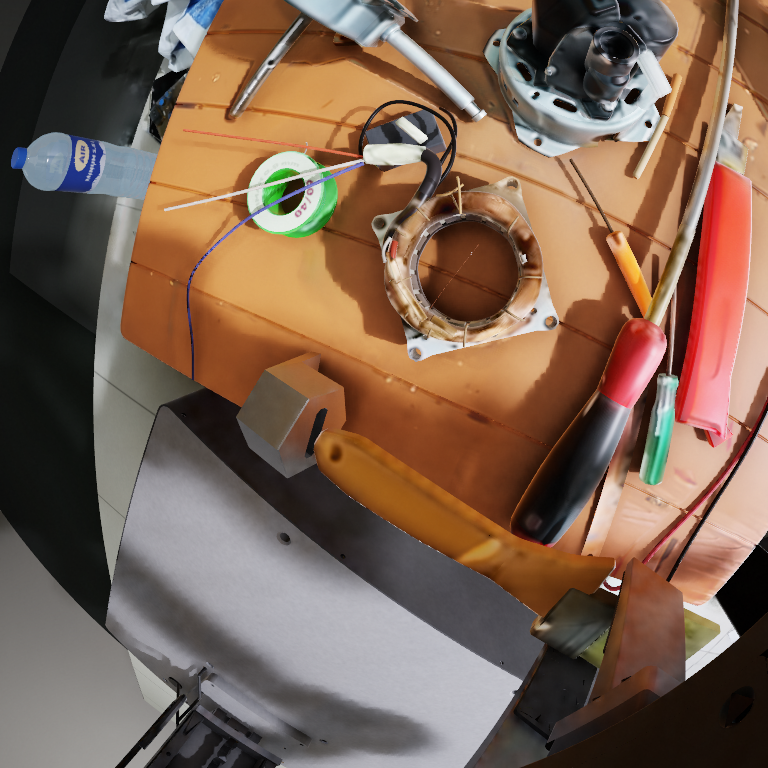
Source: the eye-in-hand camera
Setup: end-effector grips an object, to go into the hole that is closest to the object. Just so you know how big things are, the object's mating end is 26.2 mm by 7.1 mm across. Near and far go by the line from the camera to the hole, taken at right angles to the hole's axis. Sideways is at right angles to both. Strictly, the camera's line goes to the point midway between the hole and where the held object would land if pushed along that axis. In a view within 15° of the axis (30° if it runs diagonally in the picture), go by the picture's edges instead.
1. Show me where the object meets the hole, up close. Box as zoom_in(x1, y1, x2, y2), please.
zoom_in(230, 310, 540, 620)
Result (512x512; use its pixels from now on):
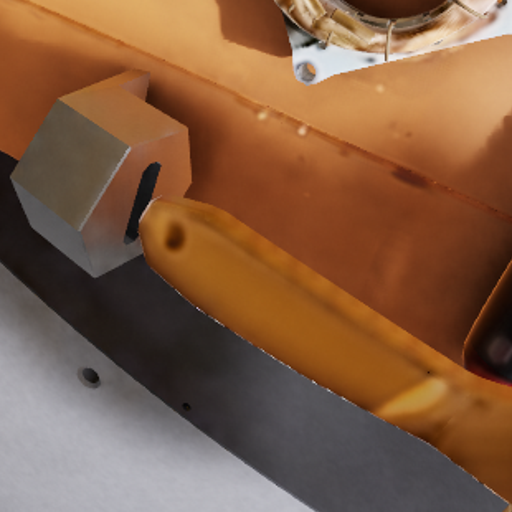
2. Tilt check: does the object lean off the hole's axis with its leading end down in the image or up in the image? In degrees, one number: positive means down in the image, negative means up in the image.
-1
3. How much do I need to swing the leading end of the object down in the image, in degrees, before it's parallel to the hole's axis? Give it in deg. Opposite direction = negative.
+1
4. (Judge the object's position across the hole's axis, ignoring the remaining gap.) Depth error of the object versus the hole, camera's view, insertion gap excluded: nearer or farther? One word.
nearer
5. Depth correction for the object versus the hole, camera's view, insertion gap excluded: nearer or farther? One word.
farther
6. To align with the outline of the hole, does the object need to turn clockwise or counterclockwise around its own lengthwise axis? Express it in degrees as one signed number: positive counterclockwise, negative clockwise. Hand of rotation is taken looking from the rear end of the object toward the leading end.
-1
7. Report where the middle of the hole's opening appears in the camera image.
(141, 204)
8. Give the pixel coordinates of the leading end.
(144, 214)
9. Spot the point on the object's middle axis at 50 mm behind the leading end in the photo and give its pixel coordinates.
(311, 328)
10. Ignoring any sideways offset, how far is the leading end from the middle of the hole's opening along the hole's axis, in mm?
9 mm
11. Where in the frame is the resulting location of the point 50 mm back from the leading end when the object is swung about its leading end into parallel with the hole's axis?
(312, 326)
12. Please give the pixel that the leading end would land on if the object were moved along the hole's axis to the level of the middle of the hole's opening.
(119, 196)
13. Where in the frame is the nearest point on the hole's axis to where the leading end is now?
(165, 221)
